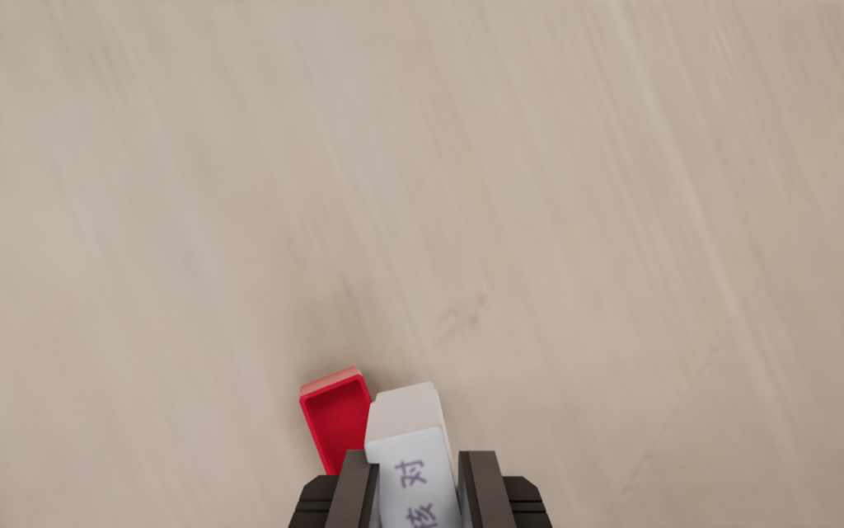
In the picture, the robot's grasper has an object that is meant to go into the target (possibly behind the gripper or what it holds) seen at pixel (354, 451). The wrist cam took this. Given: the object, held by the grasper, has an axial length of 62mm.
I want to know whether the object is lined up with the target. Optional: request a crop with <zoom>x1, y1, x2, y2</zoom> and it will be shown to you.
<zoom>260, 178, 610, 528</zoom>
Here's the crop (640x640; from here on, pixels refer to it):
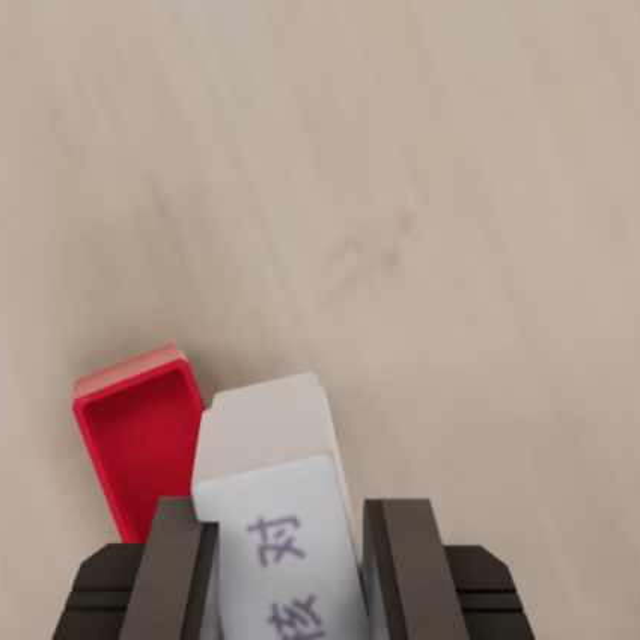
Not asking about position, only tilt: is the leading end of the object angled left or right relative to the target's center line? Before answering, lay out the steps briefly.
Leading end at (290, 501)
50 mm back along its center line: (295, 600)
If it were straight, that would be at (354, 601)
The difference has a component of 57.9 px left
At about 9.22 px/mm, that's 57.9 / 9.22 = 6.3 mm
Its back end leans asin(6.3 / 50) = 7° that way, so its leading end points right
Final answer: right
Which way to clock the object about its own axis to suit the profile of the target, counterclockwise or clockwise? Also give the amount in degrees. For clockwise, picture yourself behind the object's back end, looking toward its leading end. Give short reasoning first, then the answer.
Across its leading end, its midline runs from (239, 513) to (342, 489)
Matched to the target, that would run from (241, 520) to (340, 483)
So it's rolled about 8° clockwise
Final answer: counterclockwise, 8 degrees
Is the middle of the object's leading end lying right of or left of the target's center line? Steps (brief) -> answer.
Leading end at (290, 501), target at (173, 500)
Gap along the axis ≈ 4.0 mm
Pushed straight in, it lands at (287, 495)
Its miss has a component of 113.4 px right
Scale that way ≈ 6.97 px/mm
Offset = 113.4 / 6.97 = 16.3 mm
Final answer: right
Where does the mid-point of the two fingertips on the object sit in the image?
(295, 614)
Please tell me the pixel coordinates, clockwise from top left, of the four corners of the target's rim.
(77, 405), (182, 364), (268, 593), (165, 637)
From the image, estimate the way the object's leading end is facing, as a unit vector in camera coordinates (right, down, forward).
[-0.01, 0.03, 1.00]
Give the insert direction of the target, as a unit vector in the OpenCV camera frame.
[-0.14, 0.02, 0.99]
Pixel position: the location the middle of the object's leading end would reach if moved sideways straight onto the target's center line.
(175, 506)
